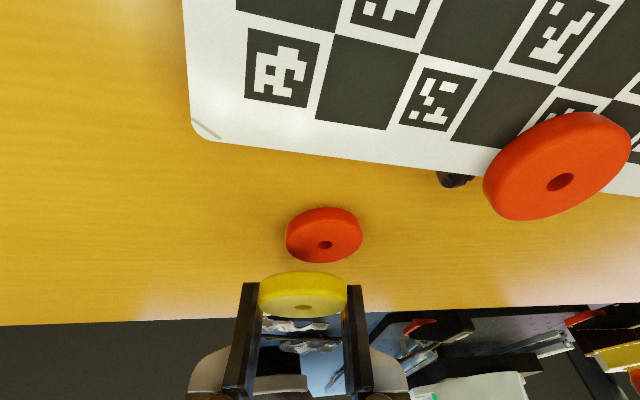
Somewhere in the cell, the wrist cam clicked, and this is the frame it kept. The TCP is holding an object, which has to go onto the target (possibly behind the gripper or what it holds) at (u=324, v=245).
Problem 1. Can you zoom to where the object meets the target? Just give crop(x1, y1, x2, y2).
crop(170, 160, 370, 360)
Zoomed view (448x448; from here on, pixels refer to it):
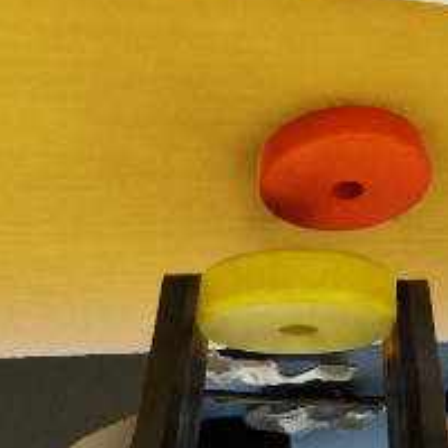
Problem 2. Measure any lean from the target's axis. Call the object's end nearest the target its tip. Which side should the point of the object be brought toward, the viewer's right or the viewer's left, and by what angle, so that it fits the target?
The viewer's left, 4°
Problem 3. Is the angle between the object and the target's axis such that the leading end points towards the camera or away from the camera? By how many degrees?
Towards, 6°
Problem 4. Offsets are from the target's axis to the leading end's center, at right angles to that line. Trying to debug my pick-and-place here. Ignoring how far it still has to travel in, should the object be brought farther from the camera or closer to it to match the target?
Farther
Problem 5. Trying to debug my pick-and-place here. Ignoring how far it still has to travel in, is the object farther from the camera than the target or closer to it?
Closer
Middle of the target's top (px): (347, 190)
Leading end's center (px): (298, 281)
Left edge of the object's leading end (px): (199, 284)
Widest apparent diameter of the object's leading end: 200 px
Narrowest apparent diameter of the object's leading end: 67 px
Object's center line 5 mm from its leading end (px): (298, 307)
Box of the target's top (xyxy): [260, 138, 432, 233]
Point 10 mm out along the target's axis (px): (351, 232)
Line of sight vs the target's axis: 58°
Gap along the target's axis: 21 mm
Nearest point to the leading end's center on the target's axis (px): (357, 281)
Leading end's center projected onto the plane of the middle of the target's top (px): (293, 188)
